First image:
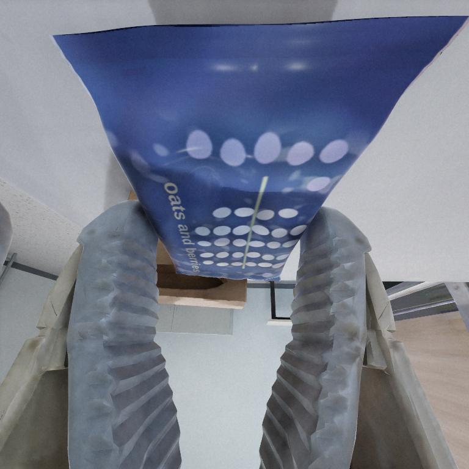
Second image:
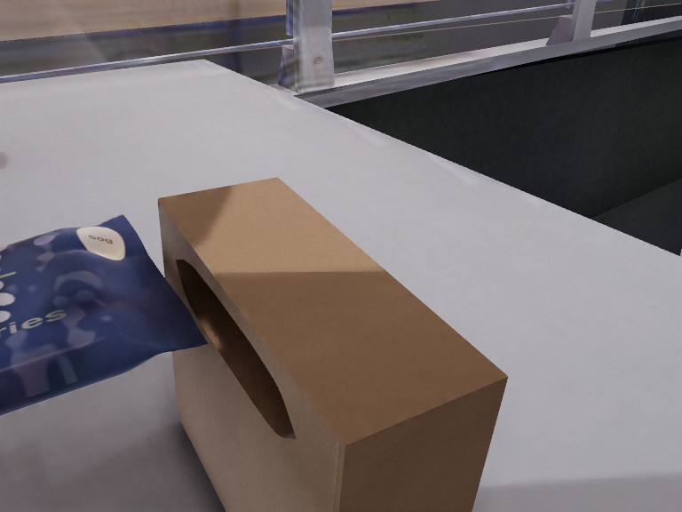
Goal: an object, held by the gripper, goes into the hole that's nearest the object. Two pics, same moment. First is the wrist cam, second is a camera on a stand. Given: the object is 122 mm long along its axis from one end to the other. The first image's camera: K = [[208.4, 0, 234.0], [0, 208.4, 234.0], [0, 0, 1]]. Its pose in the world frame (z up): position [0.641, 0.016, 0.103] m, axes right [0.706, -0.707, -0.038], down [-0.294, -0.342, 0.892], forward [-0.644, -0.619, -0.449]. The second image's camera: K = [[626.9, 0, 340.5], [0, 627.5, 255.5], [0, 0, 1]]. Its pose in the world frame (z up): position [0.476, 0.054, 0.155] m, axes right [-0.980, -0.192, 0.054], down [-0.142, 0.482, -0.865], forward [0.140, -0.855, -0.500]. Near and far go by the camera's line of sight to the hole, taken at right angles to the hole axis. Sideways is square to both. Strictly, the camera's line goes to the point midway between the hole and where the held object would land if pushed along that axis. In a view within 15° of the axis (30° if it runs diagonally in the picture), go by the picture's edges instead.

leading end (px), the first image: [228, 277]
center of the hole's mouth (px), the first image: [175, 276]
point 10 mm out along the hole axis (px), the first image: [172, 272]
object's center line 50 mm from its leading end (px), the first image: [230, 239]
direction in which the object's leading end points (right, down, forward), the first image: [-0.04, 0.51, 0.86]
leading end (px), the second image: [161, 269]
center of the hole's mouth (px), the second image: [225, 336]
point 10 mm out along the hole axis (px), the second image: [181, 349]
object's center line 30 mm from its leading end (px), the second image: [38, 305]
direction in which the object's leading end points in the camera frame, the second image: [0.85, -0.28, 0.44]
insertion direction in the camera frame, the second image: [0.85, -0.22, 0.47]
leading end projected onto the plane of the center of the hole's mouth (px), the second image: [175, 265]
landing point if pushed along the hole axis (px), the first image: [228, 278]
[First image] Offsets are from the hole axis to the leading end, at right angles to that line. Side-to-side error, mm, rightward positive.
31.3 mm
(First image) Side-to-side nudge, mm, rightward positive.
-31.3 mm
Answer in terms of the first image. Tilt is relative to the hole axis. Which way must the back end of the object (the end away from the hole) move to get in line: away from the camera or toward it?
Toward it
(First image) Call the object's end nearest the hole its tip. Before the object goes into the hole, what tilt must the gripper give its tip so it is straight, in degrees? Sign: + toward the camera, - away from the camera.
-4°
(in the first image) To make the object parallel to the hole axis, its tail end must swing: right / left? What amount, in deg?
left, 1 deg
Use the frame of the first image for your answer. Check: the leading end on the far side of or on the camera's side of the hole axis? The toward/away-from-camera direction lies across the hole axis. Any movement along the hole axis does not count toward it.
camera's side
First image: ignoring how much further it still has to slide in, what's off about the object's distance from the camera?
it's too close
